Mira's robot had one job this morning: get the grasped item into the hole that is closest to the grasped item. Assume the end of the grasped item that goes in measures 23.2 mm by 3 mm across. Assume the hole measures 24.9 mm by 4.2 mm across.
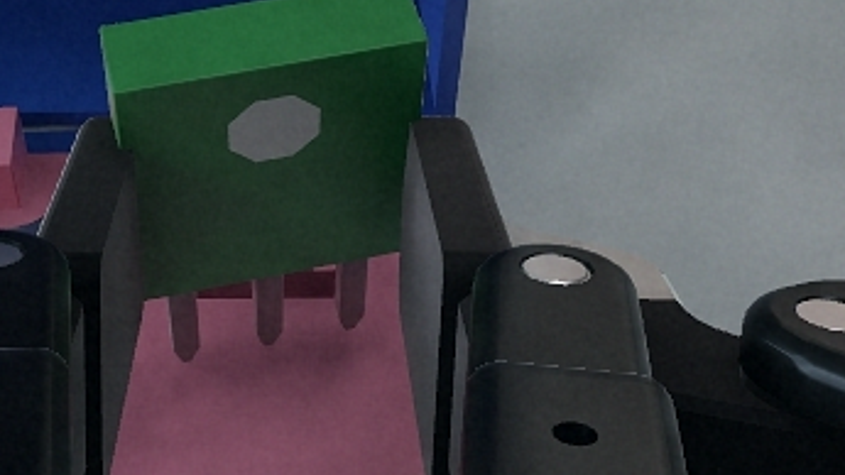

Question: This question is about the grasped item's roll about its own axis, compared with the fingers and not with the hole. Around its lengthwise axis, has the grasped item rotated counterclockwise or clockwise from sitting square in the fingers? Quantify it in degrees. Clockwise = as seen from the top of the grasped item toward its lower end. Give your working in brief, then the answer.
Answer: Across its lower end, its midline runs from [179, 359] to [355, 324]
Square in the fingers, that would run from [178, 340] to [358, 343]
So it's rolled about 14° counterclockwise
Answer: 14 deg counterclockwise

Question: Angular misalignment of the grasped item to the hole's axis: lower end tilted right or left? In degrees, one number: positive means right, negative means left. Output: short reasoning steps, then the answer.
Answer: Lower end at [268, 341]
50 mm back along its center line: [263, 60]
If it were straight, that would be at [270, 85]
The difference has a component of 7.4 px left
At about 10.47 px/mm, that's 7.4 / 10.47 = 0.7 mm
Its top leans asin(0.7 / 50) = 1° that way, so its lower end points right
Answer: 1

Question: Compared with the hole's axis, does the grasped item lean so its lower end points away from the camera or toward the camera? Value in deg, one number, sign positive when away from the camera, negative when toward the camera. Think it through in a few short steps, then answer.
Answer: If it were straight, the grasped item would be seen about 29° from end-on
It's seen about 32° from end-on
Its top leans 32 - 29 = 3° away from the camera, so its lower end points toward the camera
Answer: -3

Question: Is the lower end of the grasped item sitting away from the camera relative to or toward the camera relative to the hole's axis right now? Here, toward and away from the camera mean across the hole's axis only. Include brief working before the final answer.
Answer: Lower end at [268, 341], hole at [267, 284]
Gap along the axis ≈ 2.7 mm
Pushed straight in, it lands at [268, 352]
Its miss has a component of 68.1 px toward the camera
Scale that way ≈ 7.14 px/mm
Offset = 68.1 / 7.14 = 9.5 mm
Answer: Toward

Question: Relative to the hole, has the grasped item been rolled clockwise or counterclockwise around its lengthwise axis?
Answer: Counterclockwise

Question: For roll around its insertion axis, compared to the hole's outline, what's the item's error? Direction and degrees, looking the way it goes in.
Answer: Counterclockwise 12°

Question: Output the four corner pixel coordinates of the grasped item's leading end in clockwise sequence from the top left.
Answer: [178, 352], [353, 318], [357, 331], [181, 366]

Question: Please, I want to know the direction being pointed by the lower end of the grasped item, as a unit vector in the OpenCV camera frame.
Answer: [0.01, 0.69, 0.73]

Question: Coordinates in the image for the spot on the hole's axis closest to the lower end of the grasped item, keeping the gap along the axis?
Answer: [267, 273]
